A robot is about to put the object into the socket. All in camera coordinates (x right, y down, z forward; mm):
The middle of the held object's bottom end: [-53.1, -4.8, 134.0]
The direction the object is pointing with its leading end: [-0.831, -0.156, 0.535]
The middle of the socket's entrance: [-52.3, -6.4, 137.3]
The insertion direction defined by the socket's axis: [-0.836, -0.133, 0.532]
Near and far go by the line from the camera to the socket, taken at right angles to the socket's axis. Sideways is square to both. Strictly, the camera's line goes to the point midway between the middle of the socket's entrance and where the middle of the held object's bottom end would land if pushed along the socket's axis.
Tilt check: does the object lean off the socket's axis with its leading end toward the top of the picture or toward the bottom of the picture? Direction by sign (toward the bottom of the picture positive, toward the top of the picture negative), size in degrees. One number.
-1
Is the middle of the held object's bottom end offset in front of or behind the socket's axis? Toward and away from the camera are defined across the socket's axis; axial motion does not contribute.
in front
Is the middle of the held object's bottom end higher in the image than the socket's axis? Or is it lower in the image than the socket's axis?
lower
